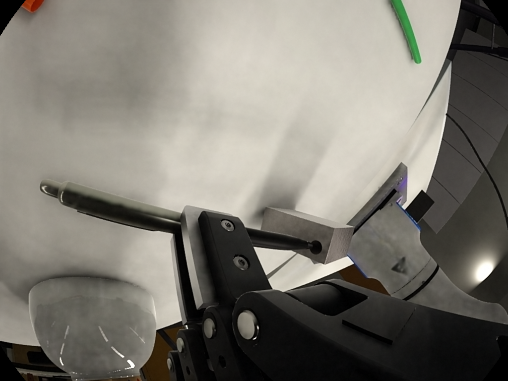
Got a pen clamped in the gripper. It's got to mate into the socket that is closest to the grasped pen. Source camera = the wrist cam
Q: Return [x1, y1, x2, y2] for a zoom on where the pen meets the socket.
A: [270, 200, 370, 300]
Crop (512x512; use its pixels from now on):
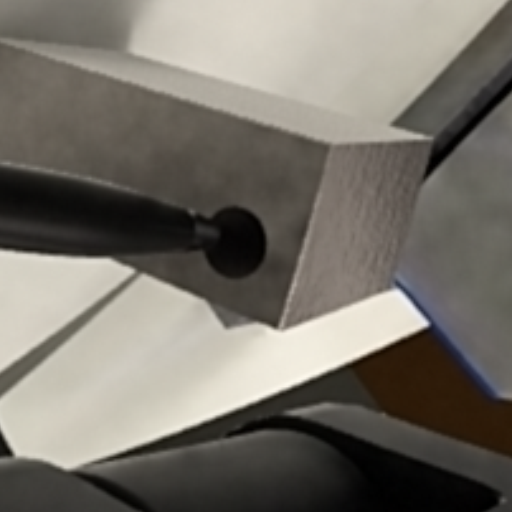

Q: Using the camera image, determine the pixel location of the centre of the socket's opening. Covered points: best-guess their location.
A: [234, 242]

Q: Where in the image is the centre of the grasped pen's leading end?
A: [209, 234]

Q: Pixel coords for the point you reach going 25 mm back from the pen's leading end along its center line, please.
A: [58, 214]

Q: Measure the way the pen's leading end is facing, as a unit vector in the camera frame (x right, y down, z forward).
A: [0.80, 0.26, 0.54]

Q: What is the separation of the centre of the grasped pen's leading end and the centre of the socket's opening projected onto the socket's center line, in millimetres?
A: 11.4 mm

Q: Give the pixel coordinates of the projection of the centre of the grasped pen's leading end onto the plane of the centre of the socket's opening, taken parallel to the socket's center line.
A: [253, 226]

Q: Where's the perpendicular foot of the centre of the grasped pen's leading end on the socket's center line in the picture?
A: [188, 251]

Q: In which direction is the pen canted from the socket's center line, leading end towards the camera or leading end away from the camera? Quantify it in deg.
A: towards, 7°

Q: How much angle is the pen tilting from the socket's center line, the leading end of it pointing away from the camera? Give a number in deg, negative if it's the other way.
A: -7

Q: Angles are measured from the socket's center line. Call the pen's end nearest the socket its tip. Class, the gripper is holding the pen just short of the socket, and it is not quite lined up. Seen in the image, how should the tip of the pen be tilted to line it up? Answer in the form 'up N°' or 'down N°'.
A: up 10°

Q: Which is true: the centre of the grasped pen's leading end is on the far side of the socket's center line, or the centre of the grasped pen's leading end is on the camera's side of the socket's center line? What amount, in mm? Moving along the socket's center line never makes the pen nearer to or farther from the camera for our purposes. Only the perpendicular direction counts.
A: camera's side, 3.2 mm
